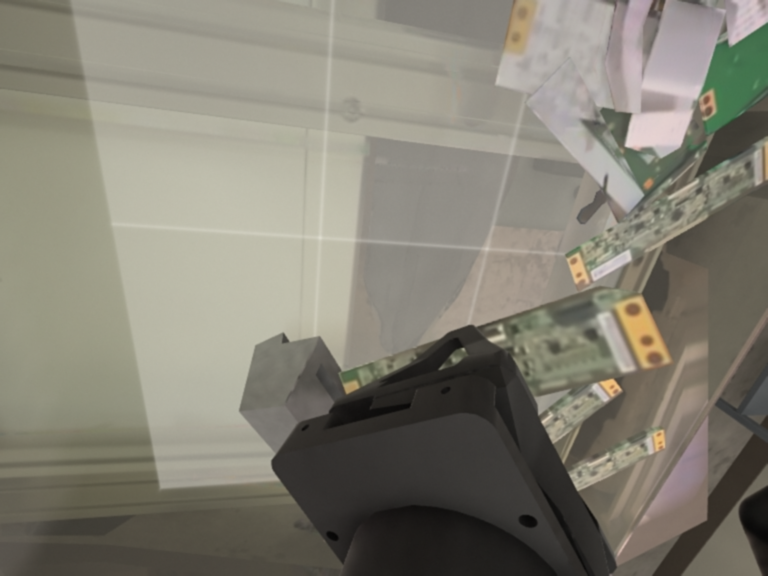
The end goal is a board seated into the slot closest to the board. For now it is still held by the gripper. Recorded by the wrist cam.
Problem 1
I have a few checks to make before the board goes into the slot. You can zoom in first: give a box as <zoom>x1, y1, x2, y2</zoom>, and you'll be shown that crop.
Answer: <zoom>220, 166, 630, 576</zoom>
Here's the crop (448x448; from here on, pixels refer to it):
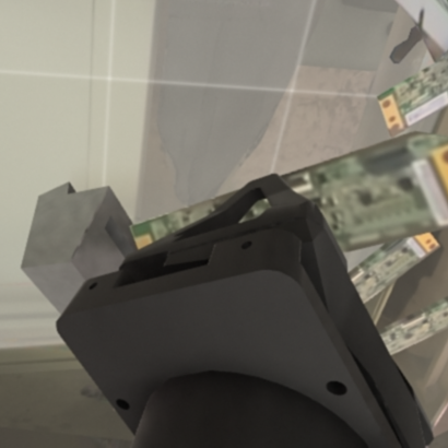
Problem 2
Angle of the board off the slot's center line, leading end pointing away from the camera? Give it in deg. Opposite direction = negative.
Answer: 7
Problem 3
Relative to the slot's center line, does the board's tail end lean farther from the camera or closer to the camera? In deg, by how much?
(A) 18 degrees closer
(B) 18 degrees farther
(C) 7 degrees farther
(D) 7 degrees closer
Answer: D
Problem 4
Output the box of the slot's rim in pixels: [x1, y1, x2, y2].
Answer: [104, 215, 147, 285]
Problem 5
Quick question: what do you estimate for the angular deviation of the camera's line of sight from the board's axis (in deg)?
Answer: 53
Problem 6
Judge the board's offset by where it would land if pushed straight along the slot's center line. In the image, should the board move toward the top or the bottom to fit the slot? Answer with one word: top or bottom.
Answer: top
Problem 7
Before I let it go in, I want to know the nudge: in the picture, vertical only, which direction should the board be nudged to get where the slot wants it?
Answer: Up
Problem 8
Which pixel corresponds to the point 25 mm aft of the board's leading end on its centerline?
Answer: (181, 250)
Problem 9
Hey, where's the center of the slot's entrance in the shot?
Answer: (127, 251)
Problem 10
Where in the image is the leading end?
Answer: (144, 260)
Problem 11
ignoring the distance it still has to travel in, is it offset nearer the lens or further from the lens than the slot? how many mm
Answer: further from the lens, 6.9 mm
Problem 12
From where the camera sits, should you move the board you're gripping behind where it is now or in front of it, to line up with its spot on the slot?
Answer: In front
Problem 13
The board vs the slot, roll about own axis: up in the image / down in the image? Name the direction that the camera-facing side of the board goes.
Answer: Up
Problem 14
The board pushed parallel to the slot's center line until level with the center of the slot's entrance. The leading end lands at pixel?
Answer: (134, 261)
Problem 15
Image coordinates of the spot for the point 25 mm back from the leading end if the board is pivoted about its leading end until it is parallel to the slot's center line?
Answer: (185, 256)
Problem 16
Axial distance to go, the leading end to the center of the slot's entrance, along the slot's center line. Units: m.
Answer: 0.0060 m
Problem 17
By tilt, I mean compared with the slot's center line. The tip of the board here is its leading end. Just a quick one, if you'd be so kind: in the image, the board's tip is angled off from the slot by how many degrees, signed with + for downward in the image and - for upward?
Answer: +8°
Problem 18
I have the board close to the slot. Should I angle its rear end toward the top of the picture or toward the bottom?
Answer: Bottom
